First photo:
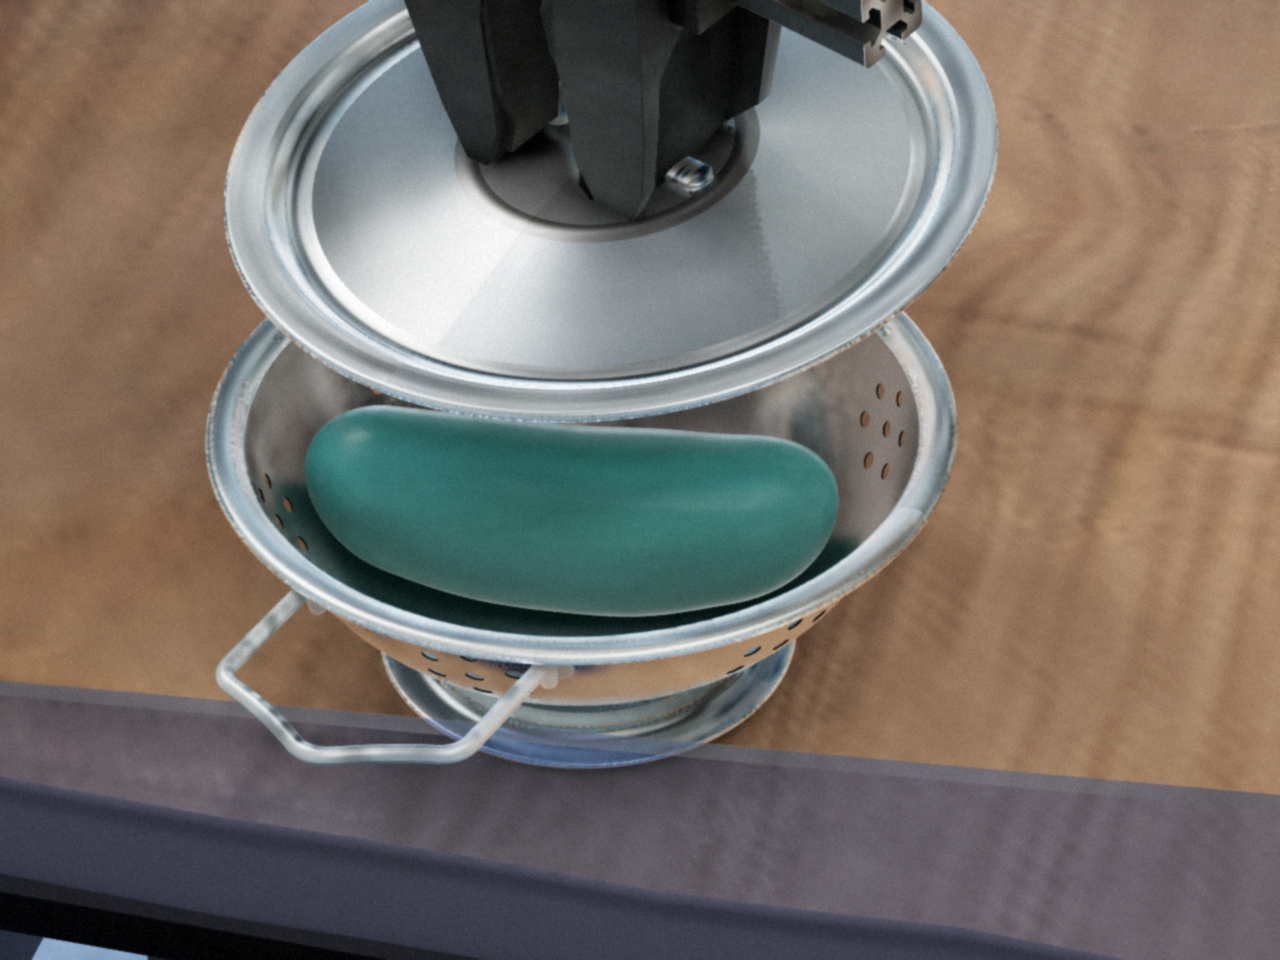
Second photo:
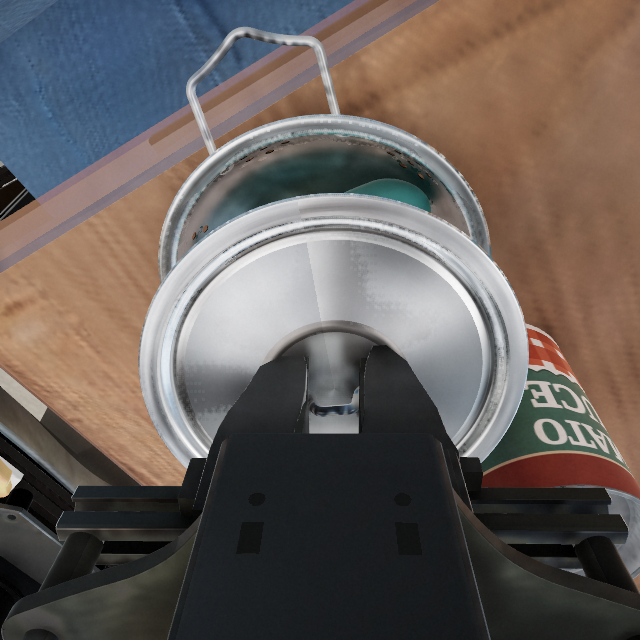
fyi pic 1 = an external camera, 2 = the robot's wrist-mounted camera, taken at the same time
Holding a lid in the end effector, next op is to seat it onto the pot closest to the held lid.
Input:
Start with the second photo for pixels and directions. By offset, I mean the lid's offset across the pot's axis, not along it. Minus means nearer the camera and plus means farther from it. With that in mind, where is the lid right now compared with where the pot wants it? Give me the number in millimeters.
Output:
+8 mm
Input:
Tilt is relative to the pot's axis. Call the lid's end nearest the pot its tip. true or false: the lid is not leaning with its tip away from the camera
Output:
false
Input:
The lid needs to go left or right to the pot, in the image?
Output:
Left
